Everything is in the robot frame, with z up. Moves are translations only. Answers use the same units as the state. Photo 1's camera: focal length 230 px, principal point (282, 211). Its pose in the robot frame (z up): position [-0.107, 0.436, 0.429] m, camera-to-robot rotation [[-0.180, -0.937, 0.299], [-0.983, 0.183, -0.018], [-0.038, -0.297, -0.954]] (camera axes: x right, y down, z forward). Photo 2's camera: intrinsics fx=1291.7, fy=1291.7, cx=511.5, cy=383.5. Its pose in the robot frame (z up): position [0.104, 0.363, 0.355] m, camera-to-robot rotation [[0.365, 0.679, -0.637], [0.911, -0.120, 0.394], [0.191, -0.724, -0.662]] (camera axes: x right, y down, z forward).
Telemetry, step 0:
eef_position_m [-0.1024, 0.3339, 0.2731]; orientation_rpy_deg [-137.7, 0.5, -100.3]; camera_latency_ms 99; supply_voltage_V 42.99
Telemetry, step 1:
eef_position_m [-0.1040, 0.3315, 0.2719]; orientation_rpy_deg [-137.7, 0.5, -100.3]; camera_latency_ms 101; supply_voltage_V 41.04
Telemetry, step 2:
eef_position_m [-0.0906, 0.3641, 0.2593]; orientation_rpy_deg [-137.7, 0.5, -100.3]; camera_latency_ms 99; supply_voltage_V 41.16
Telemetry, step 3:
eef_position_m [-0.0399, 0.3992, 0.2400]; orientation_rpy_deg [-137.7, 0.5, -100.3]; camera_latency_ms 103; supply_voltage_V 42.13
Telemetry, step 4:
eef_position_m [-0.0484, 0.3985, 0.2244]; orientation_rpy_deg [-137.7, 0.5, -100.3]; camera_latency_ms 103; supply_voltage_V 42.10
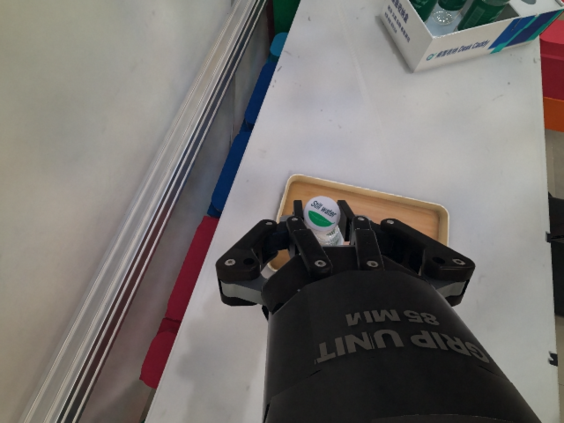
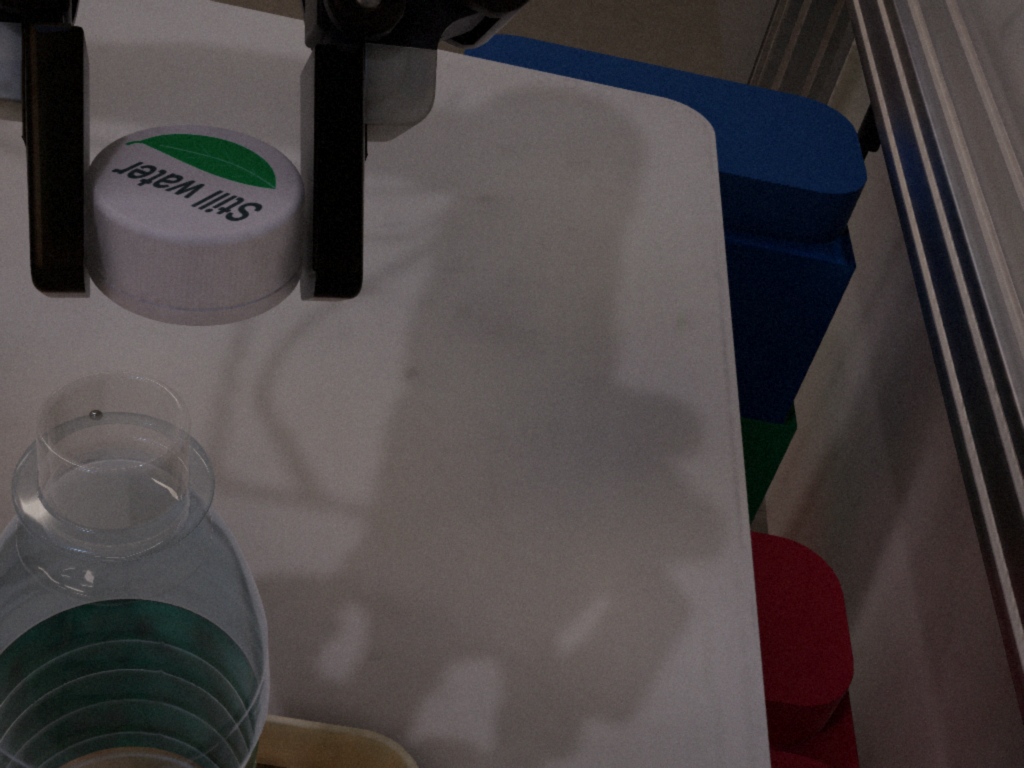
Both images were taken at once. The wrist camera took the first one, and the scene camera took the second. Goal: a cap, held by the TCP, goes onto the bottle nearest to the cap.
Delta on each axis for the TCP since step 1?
[0.0556, 0.0670, -0.0475]

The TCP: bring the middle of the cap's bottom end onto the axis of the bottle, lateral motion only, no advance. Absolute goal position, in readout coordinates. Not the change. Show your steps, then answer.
Now at [-0.0484, 0.3985, 0.2244]
Move by [-0.0013, -0.0126, 0.0000]
x: -0.0484 - 0.0013 = -0.0497
y: 0.3985 - 0.0126 = 0.3859
z: 0.2244 + 0.0000 = 0.2244
=> [-0.0497, 0.3859, 0.2244]

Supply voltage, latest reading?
42.10 V

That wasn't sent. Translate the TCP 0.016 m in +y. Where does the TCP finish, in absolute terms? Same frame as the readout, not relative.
[-0.0484, 0.4145, 0.2244]
